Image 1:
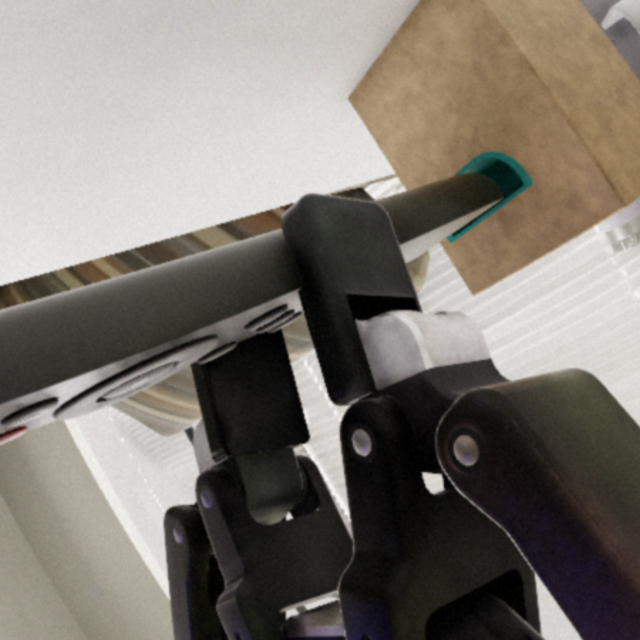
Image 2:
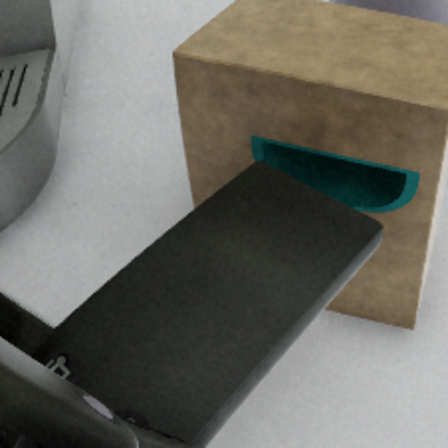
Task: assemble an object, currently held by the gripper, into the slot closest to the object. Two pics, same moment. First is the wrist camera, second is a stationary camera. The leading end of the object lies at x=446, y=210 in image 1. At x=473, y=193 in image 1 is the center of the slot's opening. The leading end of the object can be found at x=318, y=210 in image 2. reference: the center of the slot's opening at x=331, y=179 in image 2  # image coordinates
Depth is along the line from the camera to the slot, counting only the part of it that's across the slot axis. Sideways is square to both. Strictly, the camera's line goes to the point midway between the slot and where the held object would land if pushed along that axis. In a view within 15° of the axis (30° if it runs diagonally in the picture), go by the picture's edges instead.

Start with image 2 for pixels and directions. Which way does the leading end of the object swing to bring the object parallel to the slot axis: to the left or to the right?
left
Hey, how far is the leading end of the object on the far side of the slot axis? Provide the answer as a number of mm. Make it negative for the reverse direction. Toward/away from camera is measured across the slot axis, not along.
-1
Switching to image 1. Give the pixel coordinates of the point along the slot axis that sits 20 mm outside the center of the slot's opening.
x=430, y=216
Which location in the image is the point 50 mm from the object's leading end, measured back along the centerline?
x=345, y=250
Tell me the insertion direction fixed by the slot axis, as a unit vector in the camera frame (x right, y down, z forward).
[0.76, -0.32, 0.57]
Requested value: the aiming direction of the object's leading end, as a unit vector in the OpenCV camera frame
[0.60, -0.14, 0.79]
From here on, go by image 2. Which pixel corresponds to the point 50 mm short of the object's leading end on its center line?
x=171, y=354
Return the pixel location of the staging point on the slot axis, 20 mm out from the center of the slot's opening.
x=305, y=232
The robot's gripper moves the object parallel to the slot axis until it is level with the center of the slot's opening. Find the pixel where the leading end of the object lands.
x=334, y=178
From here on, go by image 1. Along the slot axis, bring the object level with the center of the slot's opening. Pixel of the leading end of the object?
x=473, y=195
